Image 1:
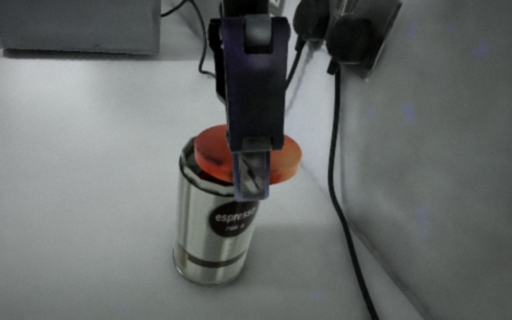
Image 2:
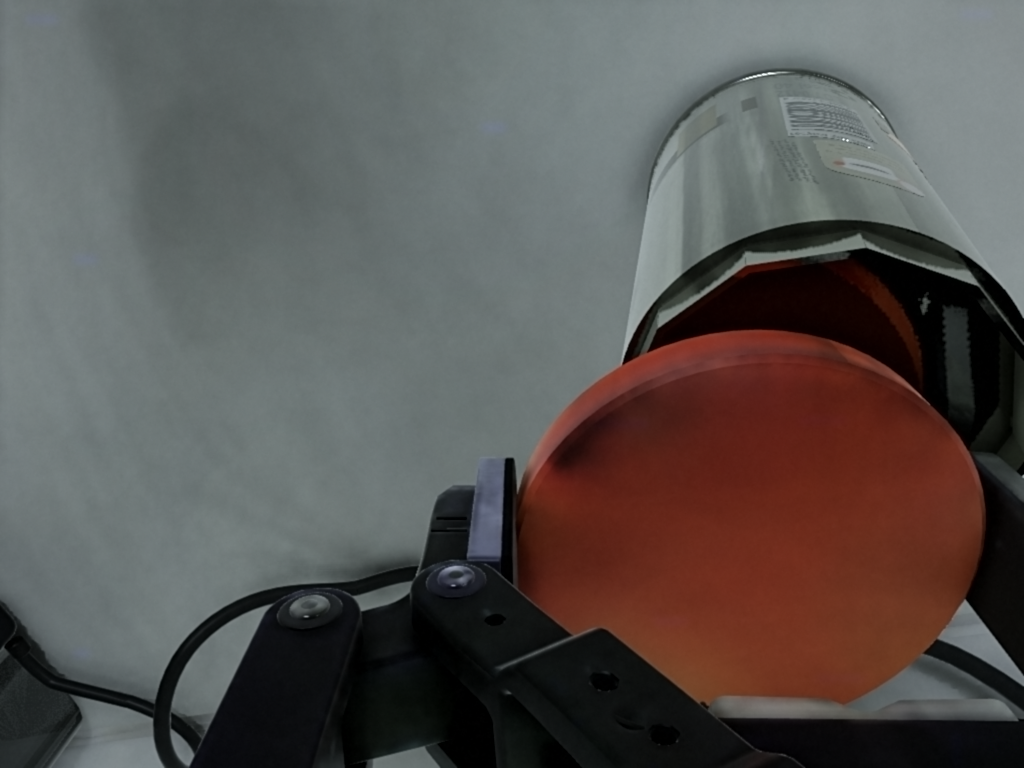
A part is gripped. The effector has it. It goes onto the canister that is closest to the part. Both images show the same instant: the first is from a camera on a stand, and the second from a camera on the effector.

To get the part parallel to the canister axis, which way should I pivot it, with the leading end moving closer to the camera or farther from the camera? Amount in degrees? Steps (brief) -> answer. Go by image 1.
If it were straight, the part would be seen about 53° from end-on
It's seen about 62° from end-on
Its rear end leans 62 - 53 = 9° farther from the camera, so its leading end points closer to the camera
=> farther, 9°

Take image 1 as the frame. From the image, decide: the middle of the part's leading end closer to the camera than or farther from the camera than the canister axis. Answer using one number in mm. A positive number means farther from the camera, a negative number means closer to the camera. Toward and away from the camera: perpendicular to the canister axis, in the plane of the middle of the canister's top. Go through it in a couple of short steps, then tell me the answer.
Image 1: leading end at (247, 156), canister at (227, 155)
Image 2: leading end at (731, 529), canister at (821, 435)
Let g be the gap along the axis, d the offset away from image 1's camera, and s the offset to the right in image 1
s ≈ 15.1 mm
In image 1 it looks 1.9 mm out along the axis: 0.79 g + 0.61 d - 0.02 s = 1.9
In image 2 it looks -17.6 mm across the axis (right is positive): 0.89 d - 0.45 s = -17.6
Solving: g = 12.2 mm, d = -12.1 mm
=> -12.1

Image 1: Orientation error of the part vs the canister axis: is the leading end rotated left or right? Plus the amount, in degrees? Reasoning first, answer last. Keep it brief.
Leading end at (247, 156)
10 mm back along its center line: (249, 144)
If it were straight, that would be at (250, 145)
The difference has a component of 1.2 px left
At about 1.41 px/mm, that's 1.2 / 1.41 = 0.9 mm
Its rear end leans asin(0.9 / 10) = 5° that way, so its leading end points right
=> right, 5°
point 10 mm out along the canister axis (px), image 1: (229, 145)
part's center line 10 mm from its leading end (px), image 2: (744, 566)
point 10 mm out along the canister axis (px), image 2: (828, 468)
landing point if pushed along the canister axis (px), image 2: (729, 487)
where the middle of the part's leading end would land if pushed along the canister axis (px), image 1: (244, 169)

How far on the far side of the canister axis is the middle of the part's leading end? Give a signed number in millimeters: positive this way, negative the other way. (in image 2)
9.7
